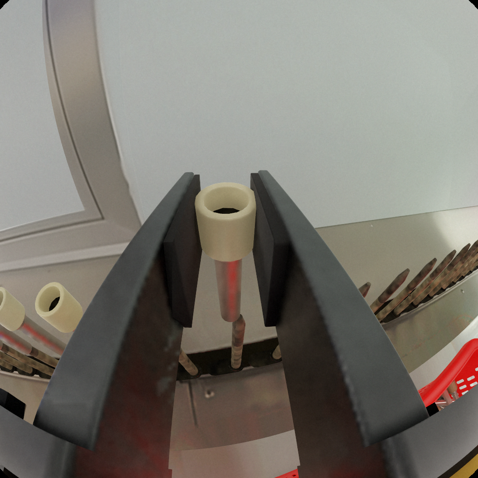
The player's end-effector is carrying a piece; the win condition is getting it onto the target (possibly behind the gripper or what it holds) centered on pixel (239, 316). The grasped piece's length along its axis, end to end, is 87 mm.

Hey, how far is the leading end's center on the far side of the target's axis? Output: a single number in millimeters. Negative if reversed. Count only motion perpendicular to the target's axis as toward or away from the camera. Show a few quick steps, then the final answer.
Leading end at [230, 313], target at [239, 316]
Gap along the axis ≈ 0.8 mm
Pushed straight on, it lands at [230, 314]
Its miss has a component of 2.4 px away from the camera
Scale that way ≈ 1.43 px/mm
Offset = 2.4 / 1.43 = 1.7 mm
So: 1.7

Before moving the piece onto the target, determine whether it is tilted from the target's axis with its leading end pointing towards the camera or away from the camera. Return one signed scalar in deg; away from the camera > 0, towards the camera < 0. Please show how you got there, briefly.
If it were straight, the piece would be seen about 25° from end-on
It's seen about 25° from end-on
Its top leans 25 - 25 = 0°
So: 0

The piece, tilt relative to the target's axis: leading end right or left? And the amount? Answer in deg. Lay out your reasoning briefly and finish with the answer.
Leading end at [230, 313]
50 mm back along its center line: [228, 265]
If it were straight, that would be at [230, 266]
The difference has a component of 1.8 px left
At about 2.24 px/mm, that's 1.8 / 2.24 = 0.8 mm
Its top leans asin(0.8 / 50) = 1° that way, so its leading end points right
So: Right, 1°

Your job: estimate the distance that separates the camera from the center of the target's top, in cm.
14.5 cm

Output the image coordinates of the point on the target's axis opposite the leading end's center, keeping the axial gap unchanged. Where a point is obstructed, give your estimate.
[239, 316]
